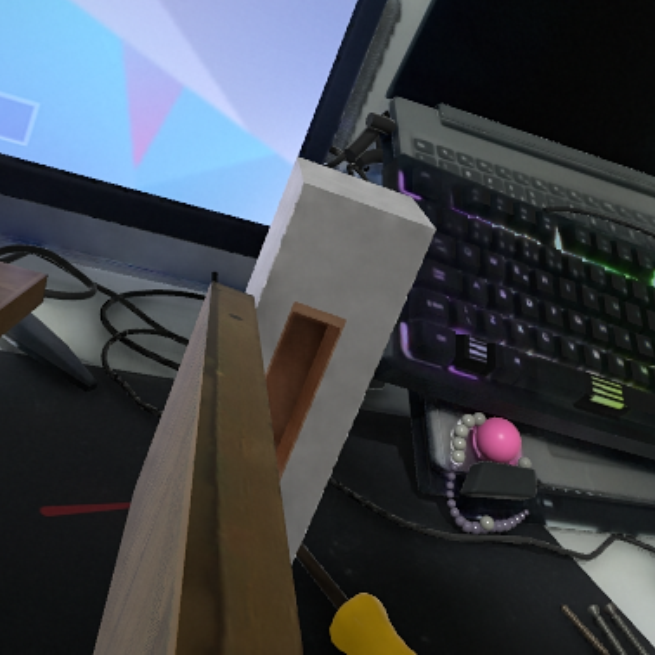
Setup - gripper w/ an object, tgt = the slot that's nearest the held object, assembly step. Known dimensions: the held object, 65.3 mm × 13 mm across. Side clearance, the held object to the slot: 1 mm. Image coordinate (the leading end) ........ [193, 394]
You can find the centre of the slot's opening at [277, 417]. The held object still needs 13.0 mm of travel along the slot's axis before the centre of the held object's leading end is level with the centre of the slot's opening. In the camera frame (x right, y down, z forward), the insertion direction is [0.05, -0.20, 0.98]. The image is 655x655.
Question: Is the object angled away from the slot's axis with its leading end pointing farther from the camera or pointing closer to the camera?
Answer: farther
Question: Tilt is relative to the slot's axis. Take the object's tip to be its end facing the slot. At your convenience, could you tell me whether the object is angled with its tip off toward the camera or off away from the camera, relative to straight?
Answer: Away
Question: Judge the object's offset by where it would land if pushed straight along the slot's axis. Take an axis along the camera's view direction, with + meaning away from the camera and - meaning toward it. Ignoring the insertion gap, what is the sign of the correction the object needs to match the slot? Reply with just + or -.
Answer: +
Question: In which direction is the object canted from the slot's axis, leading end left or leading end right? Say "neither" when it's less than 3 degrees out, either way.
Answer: neither
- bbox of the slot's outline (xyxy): [216, 311, 341, 517]
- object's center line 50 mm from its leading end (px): [184, 473]
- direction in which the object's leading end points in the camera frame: [0.02, -0.06, 1.00]
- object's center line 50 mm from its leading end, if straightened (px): [176, 503]
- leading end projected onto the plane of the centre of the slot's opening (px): [197, 373]
